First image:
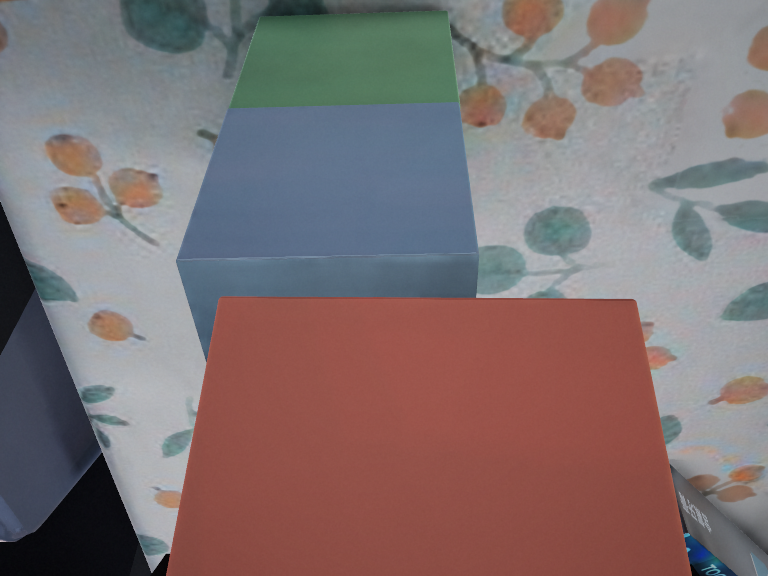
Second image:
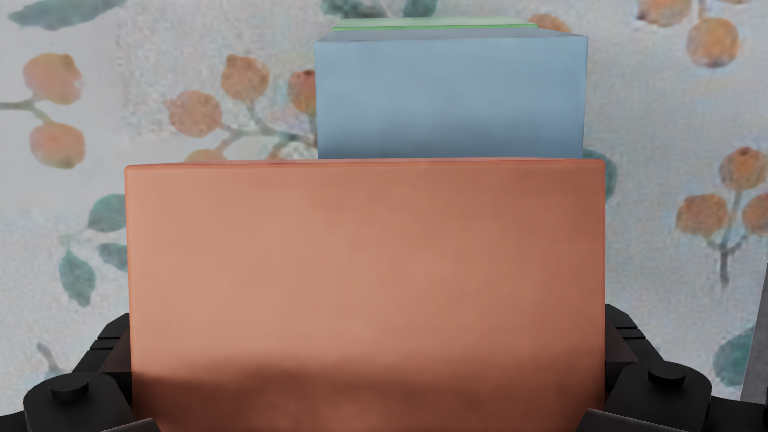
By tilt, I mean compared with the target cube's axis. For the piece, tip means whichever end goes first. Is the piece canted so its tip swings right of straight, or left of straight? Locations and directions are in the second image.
Left

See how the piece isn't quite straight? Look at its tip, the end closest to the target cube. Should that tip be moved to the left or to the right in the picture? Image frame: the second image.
Right

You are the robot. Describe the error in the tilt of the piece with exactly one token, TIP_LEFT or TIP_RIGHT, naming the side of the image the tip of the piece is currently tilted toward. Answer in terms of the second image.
TIP_LEFT

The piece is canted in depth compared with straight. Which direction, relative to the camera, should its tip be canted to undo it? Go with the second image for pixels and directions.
Toward the camera

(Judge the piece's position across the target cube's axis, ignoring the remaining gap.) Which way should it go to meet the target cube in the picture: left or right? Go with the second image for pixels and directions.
Right

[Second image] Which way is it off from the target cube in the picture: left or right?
Left

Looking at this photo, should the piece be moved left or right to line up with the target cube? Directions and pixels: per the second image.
It should be moved right.

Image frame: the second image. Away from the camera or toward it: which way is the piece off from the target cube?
away
